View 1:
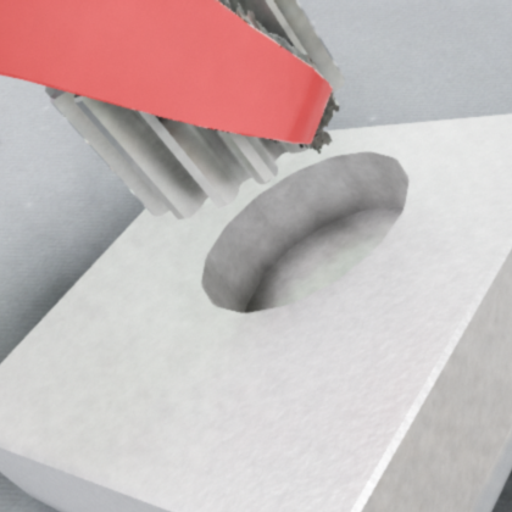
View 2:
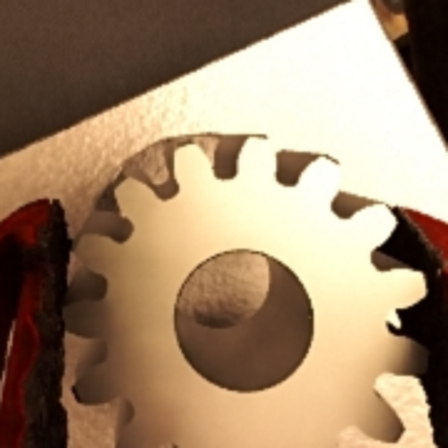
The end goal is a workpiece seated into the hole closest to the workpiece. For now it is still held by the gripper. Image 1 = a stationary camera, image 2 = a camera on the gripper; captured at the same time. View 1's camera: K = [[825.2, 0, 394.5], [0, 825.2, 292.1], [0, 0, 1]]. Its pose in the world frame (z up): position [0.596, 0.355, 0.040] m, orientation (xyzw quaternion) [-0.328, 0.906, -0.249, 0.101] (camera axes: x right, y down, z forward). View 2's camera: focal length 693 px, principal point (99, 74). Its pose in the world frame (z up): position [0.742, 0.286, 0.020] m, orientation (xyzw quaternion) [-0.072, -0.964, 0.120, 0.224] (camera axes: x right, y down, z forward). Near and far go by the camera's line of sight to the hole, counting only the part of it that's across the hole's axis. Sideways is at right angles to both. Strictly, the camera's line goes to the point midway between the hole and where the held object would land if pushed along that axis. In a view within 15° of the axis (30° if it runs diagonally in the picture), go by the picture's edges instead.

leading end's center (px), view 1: (242, 135)
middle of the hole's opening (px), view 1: (302, 226)
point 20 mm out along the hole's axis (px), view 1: (247, 143)
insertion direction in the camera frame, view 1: [0.43, 0.69, 0.59]
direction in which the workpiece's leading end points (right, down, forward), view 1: [0.46, 0.65, 0.61]
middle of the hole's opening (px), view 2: (204, 257)
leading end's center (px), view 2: (217, 275)
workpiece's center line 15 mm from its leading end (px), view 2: (231, 299)
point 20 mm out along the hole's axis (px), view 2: (214, 273)
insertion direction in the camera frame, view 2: [0.07, 0.14, 0.99]
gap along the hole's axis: 21.9 mm
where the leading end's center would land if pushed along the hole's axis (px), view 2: (206, 258)
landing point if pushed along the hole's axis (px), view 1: (302, 226)
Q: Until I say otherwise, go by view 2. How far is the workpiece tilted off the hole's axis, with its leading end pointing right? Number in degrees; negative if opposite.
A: -1
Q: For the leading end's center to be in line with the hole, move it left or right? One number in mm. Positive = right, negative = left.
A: -0.3
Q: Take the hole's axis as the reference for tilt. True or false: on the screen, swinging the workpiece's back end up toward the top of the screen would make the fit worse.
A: False
